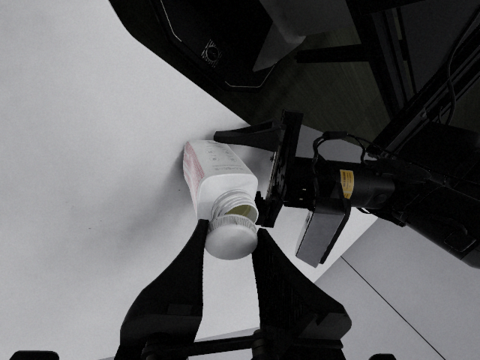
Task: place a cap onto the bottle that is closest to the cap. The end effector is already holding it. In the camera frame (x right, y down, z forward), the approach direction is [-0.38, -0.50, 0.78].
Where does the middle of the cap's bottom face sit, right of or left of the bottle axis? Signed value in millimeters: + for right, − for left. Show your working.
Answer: Leading end at [230, 232], bottle at [239, 220]
Gap along the axis ≈ 8.6 mm
Pushed straight on, it lands at [227, 224]
Its miss has a component of 13.0 px left
Scale that way ≈ 1.23 px/mm
Offset = 13.0 / 1.23 = 10.6 mm
Final answer: -10.6

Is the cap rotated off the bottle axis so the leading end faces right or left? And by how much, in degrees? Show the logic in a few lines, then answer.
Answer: Leading end at [230, 232]
10 mm back along its center line: [230, 243]
If it were straight, that would be at [235, 242]
The difference has a component of 4.5 px left
At about 1.4 px/mm, that's 4.5 / 1.4 = 3.2 mm
Its rear end leans asin(3.2 / 10) = 19° that way, so its leading end points right
Final answer: Right, 19°
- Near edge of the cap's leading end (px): [221, 215]
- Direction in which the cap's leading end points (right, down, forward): [-0.06, -0.55, 0.83]
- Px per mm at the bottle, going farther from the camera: 0.8
